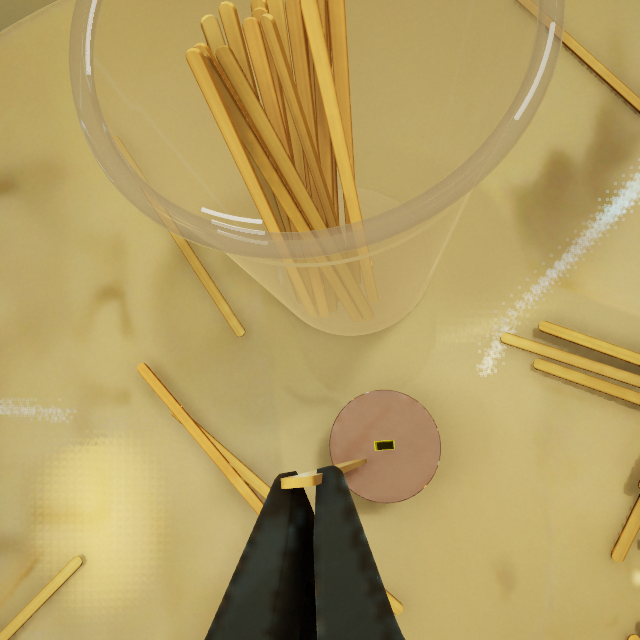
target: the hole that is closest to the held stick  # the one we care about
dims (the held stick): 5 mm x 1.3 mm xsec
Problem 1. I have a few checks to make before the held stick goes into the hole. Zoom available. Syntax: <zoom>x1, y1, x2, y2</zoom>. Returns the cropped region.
<zoom>310, 400, 410, 500</zoom>
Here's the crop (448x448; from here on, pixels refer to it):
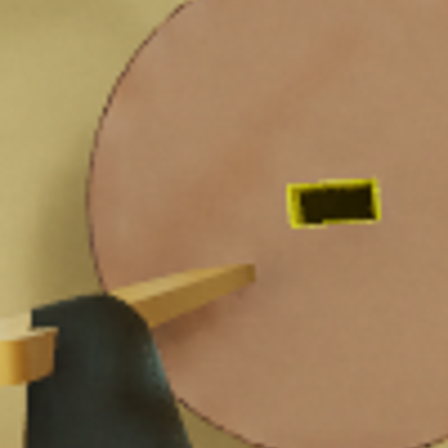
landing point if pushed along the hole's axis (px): (226, 274)

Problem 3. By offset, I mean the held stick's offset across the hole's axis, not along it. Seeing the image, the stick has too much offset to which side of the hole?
The left

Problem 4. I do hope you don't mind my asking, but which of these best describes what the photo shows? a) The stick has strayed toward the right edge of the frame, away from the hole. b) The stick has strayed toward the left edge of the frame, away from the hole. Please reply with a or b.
b
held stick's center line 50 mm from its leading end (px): (174, 291)

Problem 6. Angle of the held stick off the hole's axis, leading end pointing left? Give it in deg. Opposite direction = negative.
-1

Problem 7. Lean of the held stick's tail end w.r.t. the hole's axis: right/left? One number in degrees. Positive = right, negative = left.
-1
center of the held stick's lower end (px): (225, 274)
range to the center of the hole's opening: 21.0 cm
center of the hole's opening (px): (333, 202)
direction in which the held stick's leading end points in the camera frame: [0.13, 0.22, 0.97]
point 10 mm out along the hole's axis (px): (332, 202)

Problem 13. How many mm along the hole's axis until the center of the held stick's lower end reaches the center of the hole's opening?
Unclear from nearly end-on: probably 0 to 7 mm. A side view would help.
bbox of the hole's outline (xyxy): [290, 179, 377, 225]

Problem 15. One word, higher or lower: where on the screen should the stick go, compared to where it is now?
higher

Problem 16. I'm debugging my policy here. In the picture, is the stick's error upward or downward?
Downward
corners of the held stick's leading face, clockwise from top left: (196, 269), (253, 263), (255, 280), (198, 285)
